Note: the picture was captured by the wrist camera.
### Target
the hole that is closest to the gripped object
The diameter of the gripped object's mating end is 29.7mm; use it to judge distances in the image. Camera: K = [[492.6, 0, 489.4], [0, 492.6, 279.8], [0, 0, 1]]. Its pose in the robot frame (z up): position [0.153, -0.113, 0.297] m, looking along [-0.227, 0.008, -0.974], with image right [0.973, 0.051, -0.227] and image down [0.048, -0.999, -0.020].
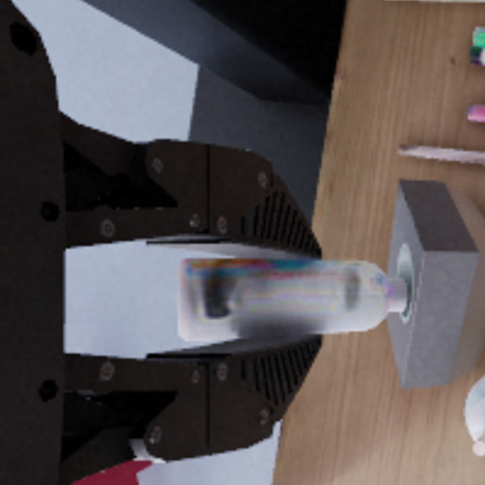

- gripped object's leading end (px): (400, 294)
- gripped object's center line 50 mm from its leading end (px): (284, 297)
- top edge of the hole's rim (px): (404, 249)
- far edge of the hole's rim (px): (397, 283)
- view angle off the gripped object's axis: 68°
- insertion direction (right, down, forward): [0.93, -0.01, 0.37]
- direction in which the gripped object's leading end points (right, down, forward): [0.85, 0.00, 0.53]
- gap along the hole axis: 3.5 mm
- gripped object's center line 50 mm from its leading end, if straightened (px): (283, 296)
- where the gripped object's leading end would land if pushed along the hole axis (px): (408, 294)
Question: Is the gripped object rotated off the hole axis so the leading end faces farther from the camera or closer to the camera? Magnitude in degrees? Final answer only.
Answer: farther, 11°
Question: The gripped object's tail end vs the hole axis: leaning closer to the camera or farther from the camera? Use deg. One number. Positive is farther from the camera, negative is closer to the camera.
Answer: -11
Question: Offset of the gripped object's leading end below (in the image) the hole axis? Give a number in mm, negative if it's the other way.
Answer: 5.5
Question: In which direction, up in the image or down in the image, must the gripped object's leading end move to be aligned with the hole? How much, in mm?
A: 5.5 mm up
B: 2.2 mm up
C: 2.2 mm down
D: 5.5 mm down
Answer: A
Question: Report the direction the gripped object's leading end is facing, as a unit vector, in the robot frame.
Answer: [0.70, 0.05, -0.71]
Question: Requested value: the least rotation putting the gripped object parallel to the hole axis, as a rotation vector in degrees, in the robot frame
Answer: [1, -11, 0]
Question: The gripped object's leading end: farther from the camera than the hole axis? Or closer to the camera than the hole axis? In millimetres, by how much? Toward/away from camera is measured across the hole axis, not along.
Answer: Hard to tell from this view: somewhere between 18.0 mm closer and 5.0 mm farther. I'd look again from closer, or from another side.
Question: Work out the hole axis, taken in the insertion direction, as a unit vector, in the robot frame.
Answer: [0.82, 0.06, -0.57]
